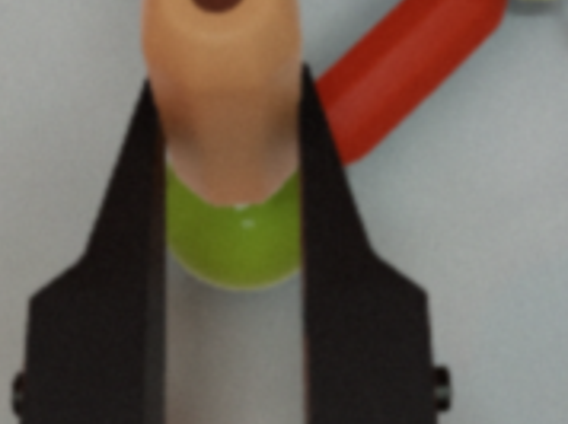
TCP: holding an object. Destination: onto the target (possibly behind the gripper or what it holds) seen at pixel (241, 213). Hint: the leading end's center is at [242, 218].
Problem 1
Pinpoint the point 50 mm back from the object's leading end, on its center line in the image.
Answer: [228, 97]
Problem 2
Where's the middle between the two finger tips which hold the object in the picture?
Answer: [229, 66]
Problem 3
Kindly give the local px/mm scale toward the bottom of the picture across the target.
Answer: 5.4
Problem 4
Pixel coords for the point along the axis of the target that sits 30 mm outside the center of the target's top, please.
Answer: [236, 232]
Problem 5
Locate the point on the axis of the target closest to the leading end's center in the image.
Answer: [240, 217]
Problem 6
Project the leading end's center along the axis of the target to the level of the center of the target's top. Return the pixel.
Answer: [243, 213]
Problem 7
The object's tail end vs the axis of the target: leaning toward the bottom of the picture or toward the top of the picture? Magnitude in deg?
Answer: Up, 24.3 deg
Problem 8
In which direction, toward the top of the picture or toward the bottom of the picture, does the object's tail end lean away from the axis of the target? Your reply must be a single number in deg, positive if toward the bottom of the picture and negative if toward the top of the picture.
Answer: -24.3
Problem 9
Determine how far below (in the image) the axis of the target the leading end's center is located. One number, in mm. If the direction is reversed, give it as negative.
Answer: 0.2
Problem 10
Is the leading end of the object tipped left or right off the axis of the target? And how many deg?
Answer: Right, 0.8 deg
